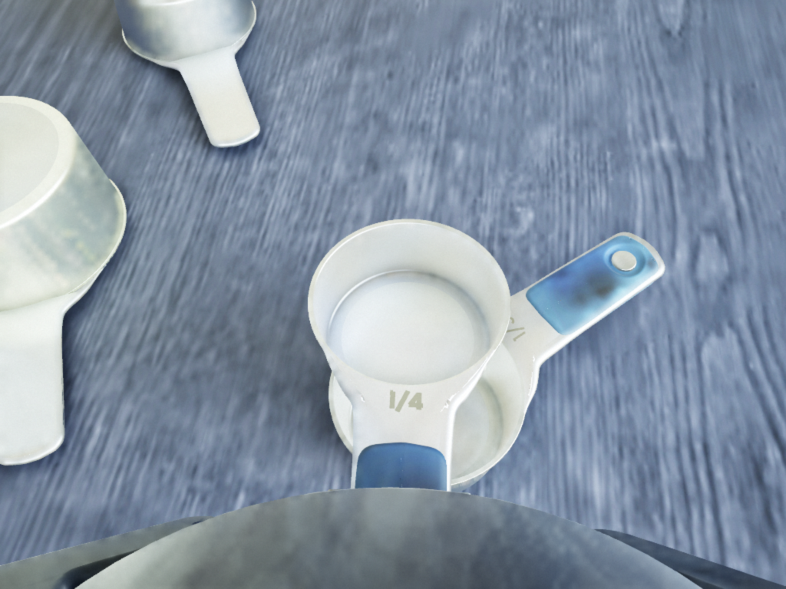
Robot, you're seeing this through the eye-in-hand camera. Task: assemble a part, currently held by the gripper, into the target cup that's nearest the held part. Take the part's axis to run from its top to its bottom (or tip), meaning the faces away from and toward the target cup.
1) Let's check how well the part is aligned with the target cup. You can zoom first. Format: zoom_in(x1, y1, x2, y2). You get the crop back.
zoom_in(170, 139, 620, 589)
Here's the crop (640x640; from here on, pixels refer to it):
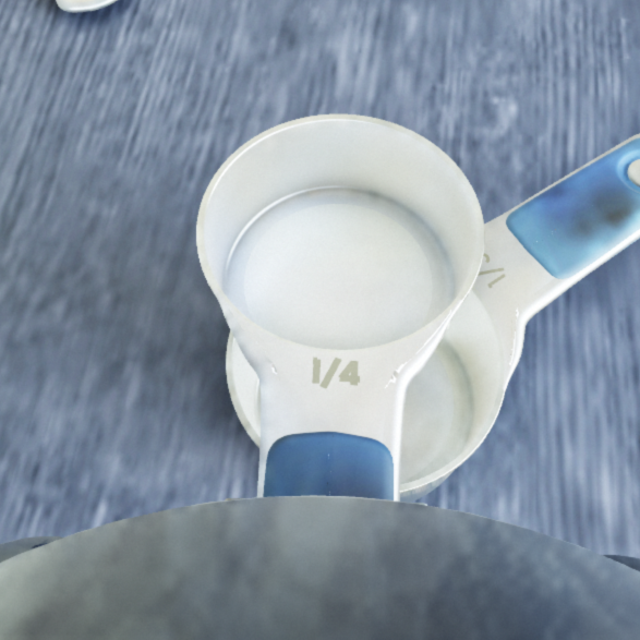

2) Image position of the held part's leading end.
(338, 283)

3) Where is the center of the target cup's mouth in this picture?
(366, 355)

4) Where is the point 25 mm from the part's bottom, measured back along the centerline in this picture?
(340, 224)

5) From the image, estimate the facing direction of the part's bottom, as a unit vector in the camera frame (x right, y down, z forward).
[0.00, 0.55, 0.84]

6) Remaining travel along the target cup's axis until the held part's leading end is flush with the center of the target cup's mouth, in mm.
11 mm

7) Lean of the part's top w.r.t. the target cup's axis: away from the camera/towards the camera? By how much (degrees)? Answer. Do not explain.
Away, 1°

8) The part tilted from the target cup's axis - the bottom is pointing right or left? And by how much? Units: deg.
Left, 1°

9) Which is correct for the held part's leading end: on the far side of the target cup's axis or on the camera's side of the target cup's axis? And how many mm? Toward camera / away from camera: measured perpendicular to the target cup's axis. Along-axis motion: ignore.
Far side, 13 mm
